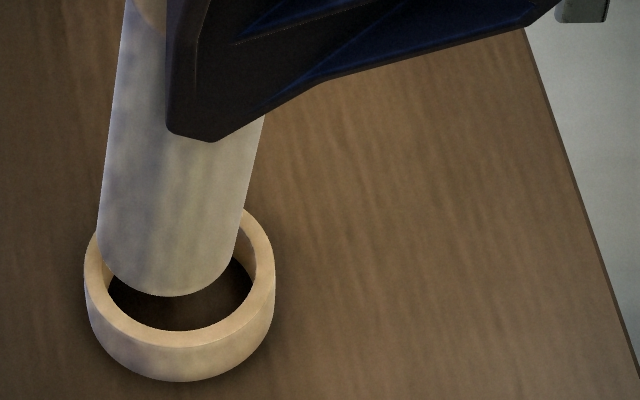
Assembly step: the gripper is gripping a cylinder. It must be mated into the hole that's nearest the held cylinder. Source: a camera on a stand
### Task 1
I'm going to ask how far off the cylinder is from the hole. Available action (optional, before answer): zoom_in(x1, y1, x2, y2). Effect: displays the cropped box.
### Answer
zoom_in(0, 70, 330, 400)
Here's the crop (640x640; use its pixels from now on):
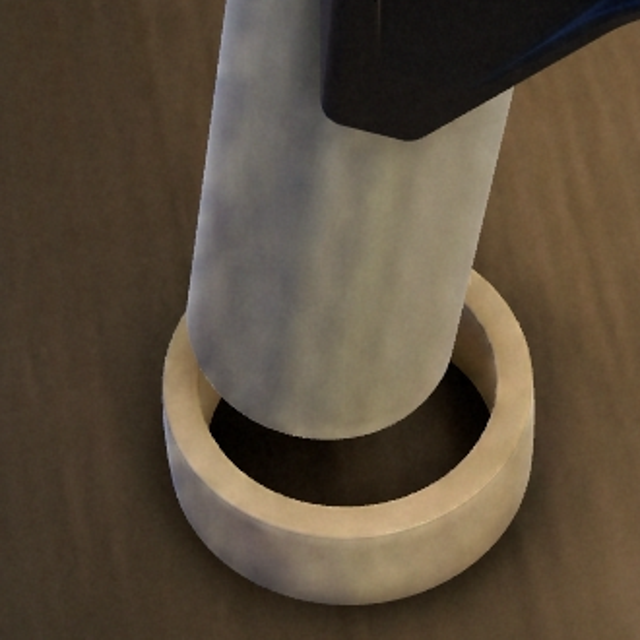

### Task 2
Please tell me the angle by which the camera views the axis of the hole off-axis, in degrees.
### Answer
34 degrees

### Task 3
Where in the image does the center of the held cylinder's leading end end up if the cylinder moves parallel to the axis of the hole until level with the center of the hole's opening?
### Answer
(322, 351)

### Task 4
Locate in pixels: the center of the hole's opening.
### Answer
(347, 378)

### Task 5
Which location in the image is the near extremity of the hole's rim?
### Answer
(354, 506)

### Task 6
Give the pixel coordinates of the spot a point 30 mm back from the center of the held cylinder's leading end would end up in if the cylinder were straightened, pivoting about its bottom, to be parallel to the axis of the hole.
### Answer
(311, 161)

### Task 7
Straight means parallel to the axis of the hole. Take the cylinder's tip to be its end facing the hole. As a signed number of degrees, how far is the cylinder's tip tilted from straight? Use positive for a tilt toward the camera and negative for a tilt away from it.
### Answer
-4°

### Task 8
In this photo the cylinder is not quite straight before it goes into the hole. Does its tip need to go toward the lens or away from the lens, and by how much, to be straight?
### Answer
Toward the lens, 4°

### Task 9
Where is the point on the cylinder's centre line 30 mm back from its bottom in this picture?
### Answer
(348, 177)

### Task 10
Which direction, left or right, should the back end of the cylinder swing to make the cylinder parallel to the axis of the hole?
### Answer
left

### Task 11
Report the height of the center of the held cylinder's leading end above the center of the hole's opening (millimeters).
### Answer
5.2 mm

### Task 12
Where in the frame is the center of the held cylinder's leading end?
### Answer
(320, 324)

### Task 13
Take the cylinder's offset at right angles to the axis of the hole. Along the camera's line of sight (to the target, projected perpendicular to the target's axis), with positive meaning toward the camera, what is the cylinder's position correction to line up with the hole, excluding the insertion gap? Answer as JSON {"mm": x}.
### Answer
{"mm": 3.8}

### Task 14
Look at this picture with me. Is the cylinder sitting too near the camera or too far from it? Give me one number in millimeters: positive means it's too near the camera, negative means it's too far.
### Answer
-3.8 mm

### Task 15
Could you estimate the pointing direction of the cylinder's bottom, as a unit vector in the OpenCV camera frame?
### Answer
[-0.15, 0.52, 0.84]
